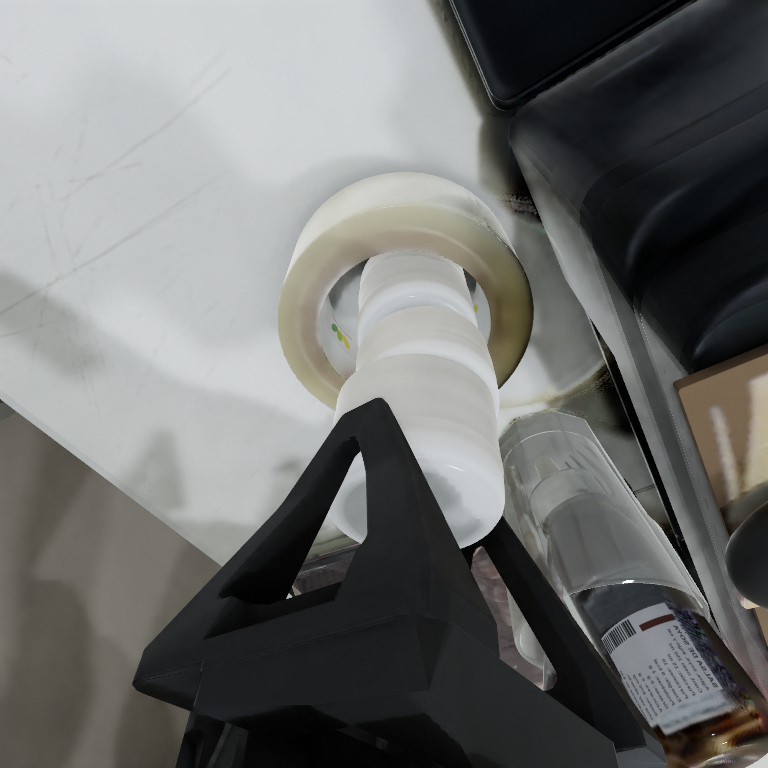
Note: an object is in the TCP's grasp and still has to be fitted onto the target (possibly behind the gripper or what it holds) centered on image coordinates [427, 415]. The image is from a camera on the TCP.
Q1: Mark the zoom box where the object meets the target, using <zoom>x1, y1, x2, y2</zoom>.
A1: <zoom>270, 240, 600, 570</zoom>
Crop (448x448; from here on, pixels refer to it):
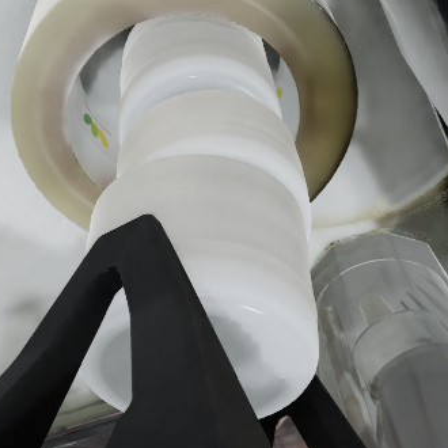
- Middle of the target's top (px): (214, 238)
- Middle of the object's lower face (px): (196, 235)
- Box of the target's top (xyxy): [119, 160, 308, 305]
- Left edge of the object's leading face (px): (92, 239)
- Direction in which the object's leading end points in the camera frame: [0.06, -0.69, 0.72]
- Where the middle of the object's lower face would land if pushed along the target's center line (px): (195, 219)
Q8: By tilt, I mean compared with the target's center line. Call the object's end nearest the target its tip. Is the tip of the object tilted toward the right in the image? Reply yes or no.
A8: yes
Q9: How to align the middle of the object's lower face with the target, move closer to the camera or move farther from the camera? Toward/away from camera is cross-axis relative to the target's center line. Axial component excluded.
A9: Farther
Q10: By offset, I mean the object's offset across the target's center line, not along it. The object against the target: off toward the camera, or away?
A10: toward the camera
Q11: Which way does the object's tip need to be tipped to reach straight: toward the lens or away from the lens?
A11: Away from the lens, by 6°.
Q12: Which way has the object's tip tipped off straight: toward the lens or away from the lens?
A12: Toward the lens, by 6°.
